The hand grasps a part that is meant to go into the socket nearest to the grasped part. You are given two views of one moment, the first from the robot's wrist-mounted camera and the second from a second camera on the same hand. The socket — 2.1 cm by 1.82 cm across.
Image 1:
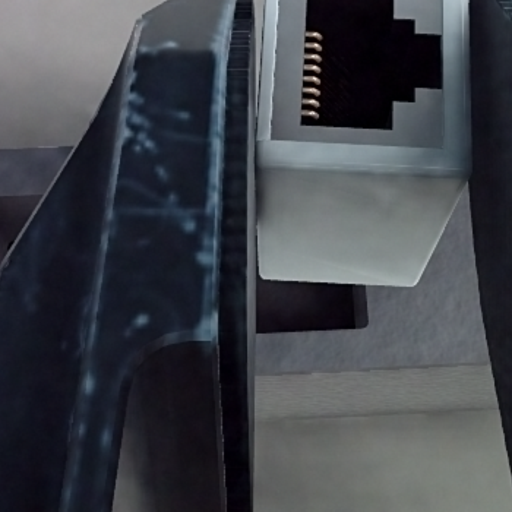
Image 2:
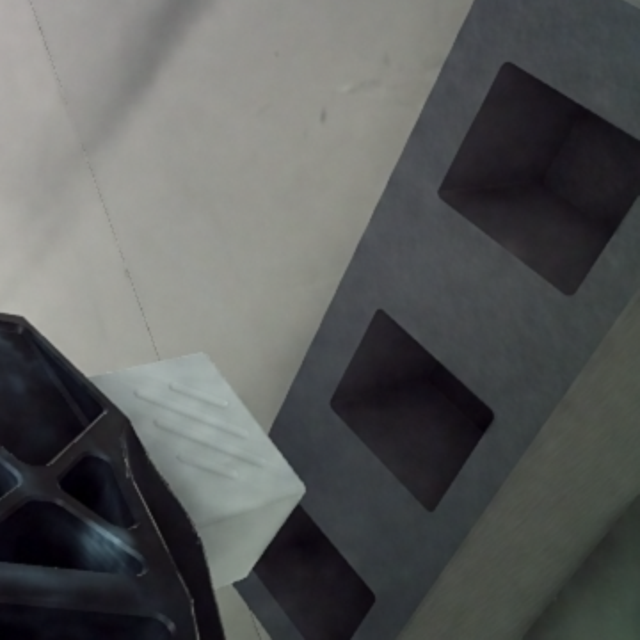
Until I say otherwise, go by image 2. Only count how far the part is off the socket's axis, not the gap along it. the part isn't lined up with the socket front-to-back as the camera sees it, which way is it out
forward, toward the camera
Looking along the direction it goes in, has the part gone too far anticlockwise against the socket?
No
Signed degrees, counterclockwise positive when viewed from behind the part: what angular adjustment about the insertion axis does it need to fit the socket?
+6
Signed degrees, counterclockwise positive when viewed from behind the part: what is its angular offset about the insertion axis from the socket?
-6
